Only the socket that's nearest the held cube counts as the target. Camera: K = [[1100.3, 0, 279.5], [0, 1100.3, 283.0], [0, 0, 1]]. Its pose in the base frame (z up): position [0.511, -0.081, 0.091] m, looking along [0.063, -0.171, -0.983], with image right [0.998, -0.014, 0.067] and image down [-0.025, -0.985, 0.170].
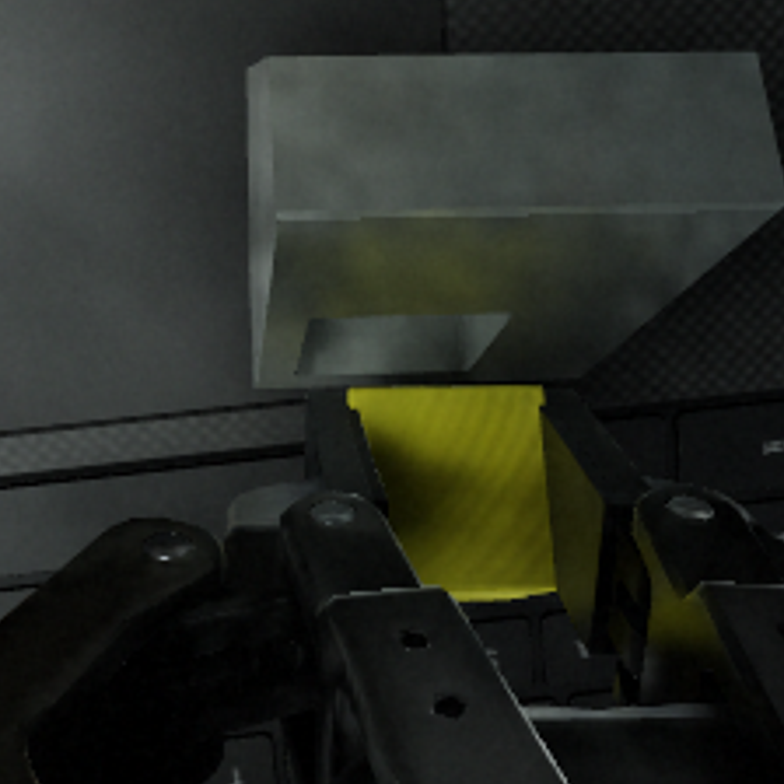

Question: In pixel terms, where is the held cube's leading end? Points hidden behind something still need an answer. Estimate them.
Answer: (428, 406)

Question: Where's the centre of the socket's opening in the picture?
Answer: (395, 347)

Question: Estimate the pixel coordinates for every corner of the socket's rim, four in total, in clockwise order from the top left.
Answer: (309, 318), (514, 312), (468, 370), (294, 376)

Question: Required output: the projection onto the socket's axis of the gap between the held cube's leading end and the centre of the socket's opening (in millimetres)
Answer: 8.8 mm

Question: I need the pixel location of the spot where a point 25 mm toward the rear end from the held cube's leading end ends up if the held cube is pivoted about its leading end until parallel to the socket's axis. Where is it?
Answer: (443, 567)

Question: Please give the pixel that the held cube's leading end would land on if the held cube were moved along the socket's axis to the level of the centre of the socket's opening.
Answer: (423, 353)

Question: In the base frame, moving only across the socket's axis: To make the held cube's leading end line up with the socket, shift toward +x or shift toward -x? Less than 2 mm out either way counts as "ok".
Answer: -x

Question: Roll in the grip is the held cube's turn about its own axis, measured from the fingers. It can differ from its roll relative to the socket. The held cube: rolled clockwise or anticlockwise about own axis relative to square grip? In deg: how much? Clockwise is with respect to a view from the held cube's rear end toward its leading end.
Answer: anticlockwise, 0.1°

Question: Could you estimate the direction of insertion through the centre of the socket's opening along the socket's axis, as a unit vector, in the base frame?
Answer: [0.00, 0.87, -0.50]

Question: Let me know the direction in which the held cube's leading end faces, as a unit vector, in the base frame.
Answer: [0.03, 0.88, -0.47]

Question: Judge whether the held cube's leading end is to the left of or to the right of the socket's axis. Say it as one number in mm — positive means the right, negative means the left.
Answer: 4.3

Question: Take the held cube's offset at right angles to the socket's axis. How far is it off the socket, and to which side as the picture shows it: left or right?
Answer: 4.3 mm to the right

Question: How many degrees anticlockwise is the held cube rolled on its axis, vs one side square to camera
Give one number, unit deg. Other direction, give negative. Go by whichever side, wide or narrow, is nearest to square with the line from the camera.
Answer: -10.6

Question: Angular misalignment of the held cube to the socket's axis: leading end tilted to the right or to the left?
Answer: right

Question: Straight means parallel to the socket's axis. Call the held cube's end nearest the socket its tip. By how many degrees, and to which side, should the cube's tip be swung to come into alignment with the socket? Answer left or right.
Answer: 1.7 degrees, left

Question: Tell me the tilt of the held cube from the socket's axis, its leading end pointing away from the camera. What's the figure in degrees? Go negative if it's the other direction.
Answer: -1.3

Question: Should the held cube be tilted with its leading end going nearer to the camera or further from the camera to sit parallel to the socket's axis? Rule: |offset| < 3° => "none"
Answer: none

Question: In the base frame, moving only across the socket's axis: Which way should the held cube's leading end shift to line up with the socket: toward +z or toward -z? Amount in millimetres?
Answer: +z, 3.7 mm

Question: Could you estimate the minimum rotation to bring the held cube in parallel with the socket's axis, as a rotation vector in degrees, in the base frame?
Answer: [-2, 1, 1]

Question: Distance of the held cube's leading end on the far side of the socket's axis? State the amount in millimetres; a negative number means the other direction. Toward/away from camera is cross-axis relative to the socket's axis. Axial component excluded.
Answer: 5.1

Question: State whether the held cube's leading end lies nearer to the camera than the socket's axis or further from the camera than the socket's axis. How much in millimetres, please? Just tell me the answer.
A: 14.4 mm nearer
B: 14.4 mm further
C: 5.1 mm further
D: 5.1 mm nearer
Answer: C
